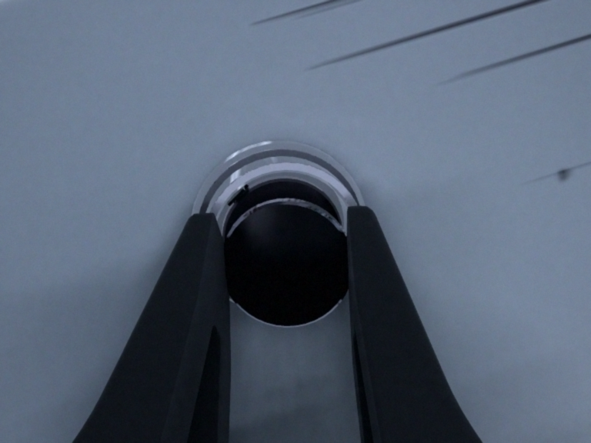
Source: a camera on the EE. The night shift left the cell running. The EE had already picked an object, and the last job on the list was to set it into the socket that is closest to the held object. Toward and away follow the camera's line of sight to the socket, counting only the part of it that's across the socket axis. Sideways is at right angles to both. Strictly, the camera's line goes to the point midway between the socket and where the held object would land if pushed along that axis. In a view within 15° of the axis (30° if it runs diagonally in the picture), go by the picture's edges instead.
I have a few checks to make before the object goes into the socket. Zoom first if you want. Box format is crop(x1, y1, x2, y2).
crop(140, 100, 410, 370)
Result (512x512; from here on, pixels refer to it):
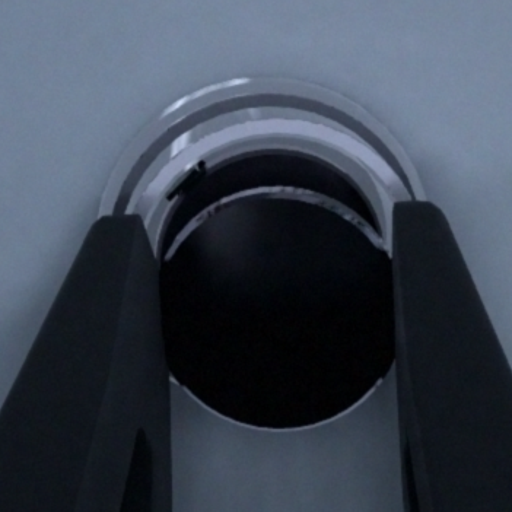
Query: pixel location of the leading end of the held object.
(279, 303)
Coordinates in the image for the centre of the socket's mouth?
(275, 269)
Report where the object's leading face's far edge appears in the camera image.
(321, 411)
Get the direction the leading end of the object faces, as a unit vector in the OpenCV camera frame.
[0.03, -0.26, 0.97]
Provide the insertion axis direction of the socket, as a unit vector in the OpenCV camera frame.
[-0.14, -0.28, 0.95]
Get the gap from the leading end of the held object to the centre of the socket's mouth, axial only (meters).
0.003
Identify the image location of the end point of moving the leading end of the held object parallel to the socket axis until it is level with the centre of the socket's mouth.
(275, 292)
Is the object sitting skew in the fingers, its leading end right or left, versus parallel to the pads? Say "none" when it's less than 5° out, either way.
none
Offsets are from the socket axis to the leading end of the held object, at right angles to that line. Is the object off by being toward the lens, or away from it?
Away from the lens, 2 mm.
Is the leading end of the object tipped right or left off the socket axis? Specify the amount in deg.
9° right
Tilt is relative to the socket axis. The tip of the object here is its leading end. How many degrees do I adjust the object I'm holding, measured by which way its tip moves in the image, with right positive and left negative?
-9°
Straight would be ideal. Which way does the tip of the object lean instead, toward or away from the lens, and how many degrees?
Away from the lens, 5°
